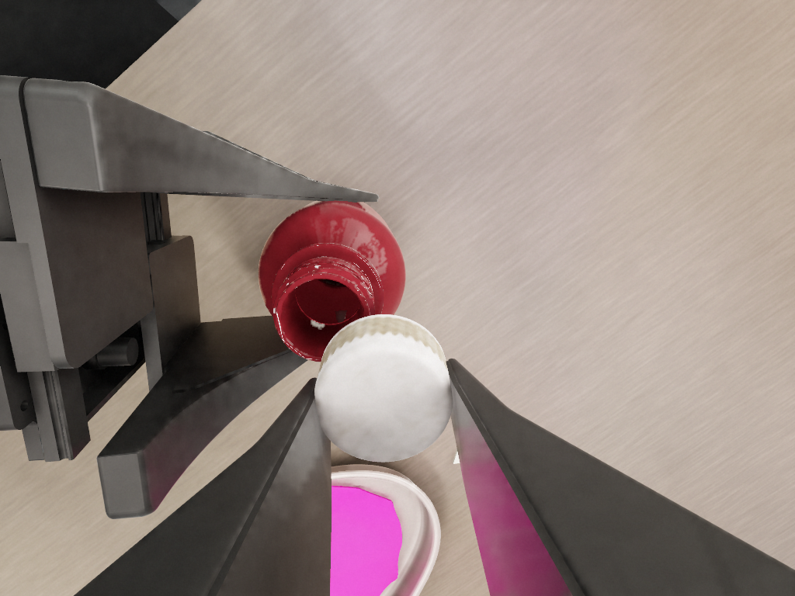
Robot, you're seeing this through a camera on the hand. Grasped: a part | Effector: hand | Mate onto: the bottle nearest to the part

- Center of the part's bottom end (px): [383, 371]
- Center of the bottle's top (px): [323, 319]
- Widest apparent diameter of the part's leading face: 126 px
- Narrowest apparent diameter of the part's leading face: 110 px
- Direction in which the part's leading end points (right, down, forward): [-0.03, -0.34, 0.94]
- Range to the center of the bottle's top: 11.1 cm
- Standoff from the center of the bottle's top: 11.5 mm
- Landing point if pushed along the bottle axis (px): [381, 353]
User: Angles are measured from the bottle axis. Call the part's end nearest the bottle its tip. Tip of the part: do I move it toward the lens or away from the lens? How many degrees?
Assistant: Away from the lens, 4.4°
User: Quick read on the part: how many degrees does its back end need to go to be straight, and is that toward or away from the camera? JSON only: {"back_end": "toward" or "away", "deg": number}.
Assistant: {"back_end": "toward", "deg": 4.4}
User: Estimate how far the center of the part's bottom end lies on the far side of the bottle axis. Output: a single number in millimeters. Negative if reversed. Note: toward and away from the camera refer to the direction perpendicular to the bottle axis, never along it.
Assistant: 9.1
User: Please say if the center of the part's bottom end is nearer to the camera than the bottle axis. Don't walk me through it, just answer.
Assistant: No
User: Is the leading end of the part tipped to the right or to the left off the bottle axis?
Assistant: Right
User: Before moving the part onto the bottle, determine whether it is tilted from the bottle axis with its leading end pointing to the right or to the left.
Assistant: Right
